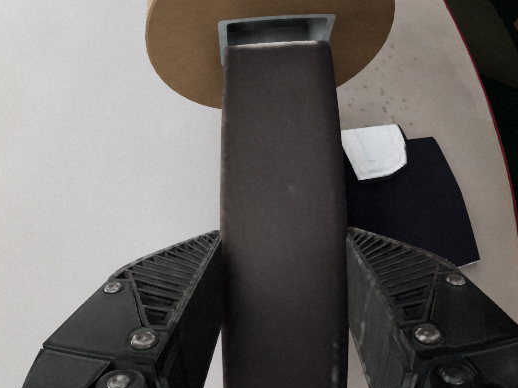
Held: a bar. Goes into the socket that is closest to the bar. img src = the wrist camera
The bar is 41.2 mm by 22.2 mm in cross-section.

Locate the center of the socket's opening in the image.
[276, 39]

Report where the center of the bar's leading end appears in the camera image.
[278, 56]

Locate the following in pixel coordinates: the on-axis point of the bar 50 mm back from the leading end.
[282, 171]

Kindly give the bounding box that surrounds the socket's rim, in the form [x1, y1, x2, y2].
[226, 17, 328, 62]

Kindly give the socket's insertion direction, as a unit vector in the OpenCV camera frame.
[-0.19, -0.94, 0.28]

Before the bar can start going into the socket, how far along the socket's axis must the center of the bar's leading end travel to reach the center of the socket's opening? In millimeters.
11.0 mm

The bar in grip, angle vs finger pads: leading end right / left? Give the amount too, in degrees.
0°

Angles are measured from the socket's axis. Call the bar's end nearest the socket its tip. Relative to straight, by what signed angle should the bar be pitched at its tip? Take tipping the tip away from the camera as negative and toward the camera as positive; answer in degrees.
-6°

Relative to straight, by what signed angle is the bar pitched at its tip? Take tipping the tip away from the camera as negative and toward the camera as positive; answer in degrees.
+6°

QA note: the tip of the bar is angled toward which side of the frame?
Right

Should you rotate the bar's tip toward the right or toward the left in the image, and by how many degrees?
Toward the left, 12°

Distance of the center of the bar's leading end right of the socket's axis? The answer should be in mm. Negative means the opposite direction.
-1.5

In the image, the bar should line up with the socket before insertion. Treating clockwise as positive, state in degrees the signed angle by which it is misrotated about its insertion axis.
-10°

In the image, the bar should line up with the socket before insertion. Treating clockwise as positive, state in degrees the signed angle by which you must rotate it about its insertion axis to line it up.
+10°
